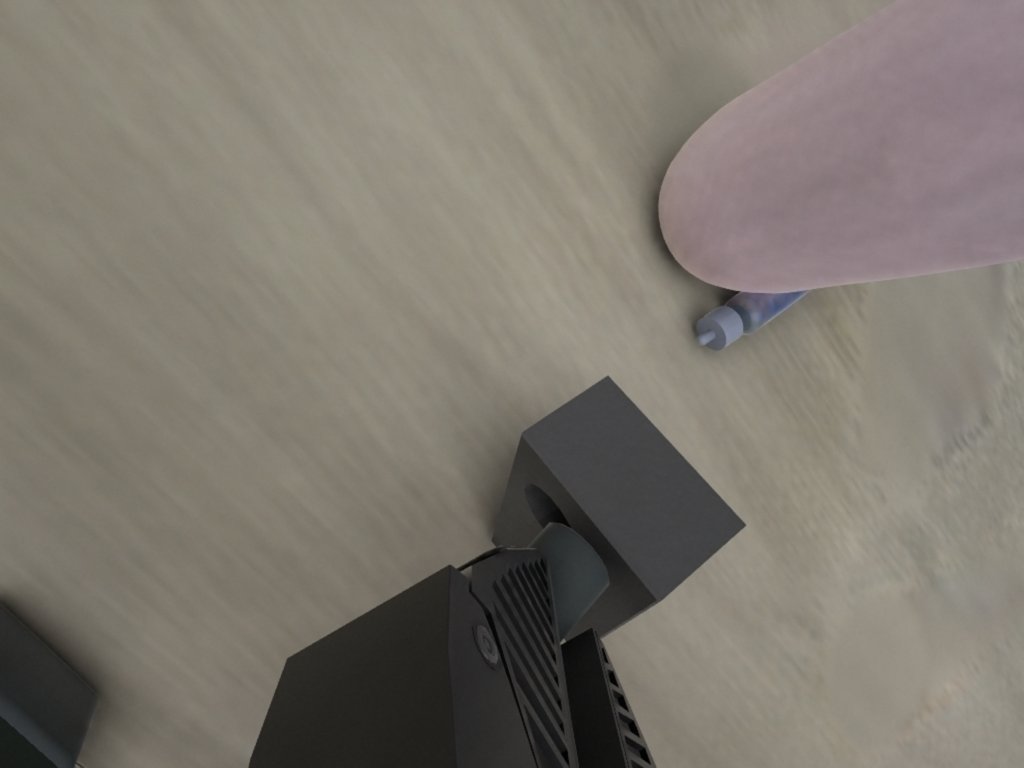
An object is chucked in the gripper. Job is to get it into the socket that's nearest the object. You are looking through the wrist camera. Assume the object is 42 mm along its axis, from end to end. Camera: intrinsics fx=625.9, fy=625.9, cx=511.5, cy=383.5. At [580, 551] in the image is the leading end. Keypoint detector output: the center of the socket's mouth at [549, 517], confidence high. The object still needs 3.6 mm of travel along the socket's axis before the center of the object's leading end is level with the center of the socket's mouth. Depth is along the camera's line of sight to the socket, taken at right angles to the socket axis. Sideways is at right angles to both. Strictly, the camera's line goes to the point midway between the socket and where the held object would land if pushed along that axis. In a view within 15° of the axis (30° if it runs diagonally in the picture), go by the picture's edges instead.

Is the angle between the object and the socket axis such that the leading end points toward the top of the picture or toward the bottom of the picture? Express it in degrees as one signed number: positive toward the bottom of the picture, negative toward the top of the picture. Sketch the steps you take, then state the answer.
Leading end at [580, 551]
10 mm back along its center line: [548, 584]
If it were straight, that would be at [545, 579]
The difference has a component of 5.5 px toward the bottom of the picture
At about 4.9 px/mm, that's 5.5 / 4.9 = 1.1 mm
Its rear end leans asin(1.1 / 10) = 6° that way, so its leading end points toward the top of the picture
=> -6

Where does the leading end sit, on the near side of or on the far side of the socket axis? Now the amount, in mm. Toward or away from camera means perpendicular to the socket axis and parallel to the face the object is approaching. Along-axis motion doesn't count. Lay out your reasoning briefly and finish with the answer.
Leading end at [580, 551], socket at [549, 517]
Gap along the axis ≈ 3.6 mm
Pushed straight in, it lands at [592, 542]
Its miss has a component of 20.1 px to the near side
Scale that way ≈ 1.42 px/mm
Offset = 20.1 / 1.42 = 14.2 mm
=> near side, 14.2 mm
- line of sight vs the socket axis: 72°
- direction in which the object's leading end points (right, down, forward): [0.72, -0.58, 0.39]
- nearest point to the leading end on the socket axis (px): [538, 526]
